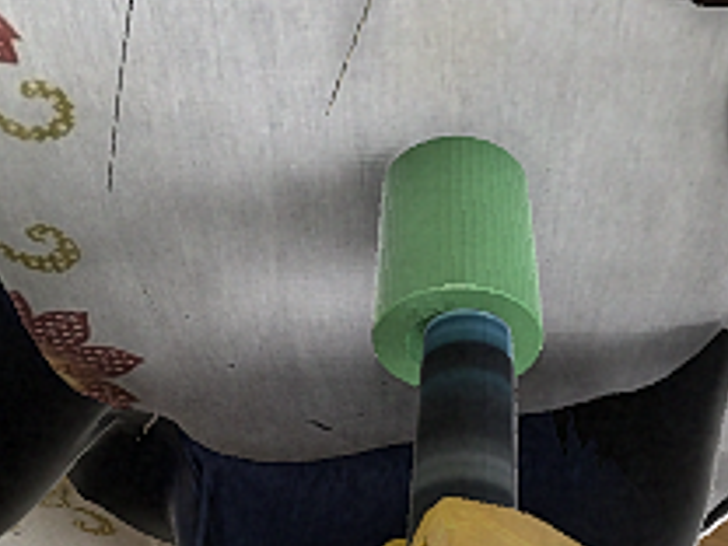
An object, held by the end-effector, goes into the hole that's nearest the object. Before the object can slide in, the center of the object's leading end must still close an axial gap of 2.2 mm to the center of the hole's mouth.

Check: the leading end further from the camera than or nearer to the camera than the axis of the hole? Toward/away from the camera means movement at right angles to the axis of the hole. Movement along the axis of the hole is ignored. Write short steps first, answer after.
Leading end at (467, 336), hole at (457, 344)
Gap along the axis ≈ 2.2 mm
Pushed straight in, it lands at (467, 326)
Its miss has a component of 17.8 px nearer to the camera
Scale that way ≈ 3.6 px/mm
Offset = 17.8 / 3.6 = 4.9 mm
Answer: Nearer

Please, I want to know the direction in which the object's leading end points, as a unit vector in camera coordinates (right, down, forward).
[0.10, -0.67, 0.73]

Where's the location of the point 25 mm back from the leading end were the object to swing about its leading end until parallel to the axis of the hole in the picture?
(469, 464)
